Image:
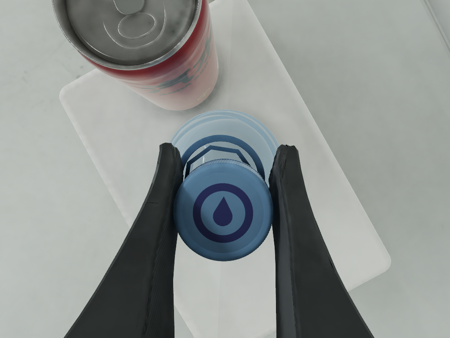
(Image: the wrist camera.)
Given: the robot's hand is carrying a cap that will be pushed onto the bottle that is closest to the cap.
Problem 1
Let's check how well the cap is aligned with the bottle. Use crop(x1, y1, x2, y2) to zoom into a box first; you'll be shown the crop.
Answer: crop(110, 80, 340, 310)
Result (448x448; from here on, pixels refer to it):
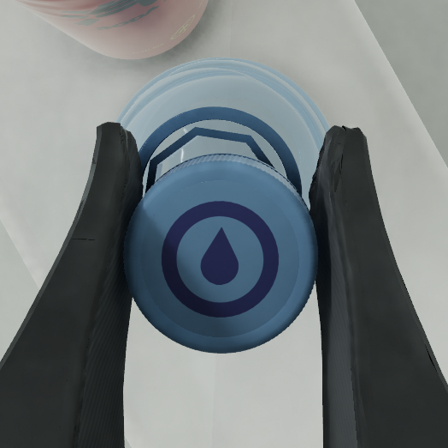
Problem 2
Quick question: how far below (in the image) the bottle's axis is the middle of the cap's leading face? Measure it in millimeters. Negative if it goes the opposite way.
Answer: 7.6
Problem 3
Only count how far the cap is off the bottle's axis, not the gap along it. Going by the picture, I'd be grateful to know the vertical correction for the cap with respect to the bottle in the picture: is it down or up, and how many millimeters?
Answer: Up, 7.6 mm
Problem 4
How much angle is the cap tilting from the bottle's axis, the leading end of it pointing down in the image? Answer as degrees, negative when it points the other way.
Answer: -3
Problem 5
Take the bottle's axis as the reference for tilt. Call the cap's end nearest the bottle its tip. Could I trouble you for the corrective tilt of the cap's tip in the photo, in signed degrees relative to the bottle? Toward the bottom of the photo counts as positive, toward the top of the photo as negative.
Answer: +3°
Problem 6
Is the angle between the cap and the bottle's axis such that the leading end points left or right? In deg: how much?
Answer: Right, 1°
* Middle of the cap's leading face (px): [223, 244]
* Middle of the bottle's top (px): [212, 198]
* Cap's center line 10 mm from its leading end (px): [220, 255]
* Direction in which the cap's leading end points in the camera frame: [0.04, -0.09, 1.00]
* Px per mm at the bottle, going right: 5.7
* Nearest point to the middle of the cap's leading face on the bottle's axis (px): [211, 199]
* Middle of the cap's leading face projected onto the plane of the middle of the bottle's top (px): [223, 242]
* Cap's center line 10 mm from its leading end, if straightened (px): [221, 252]
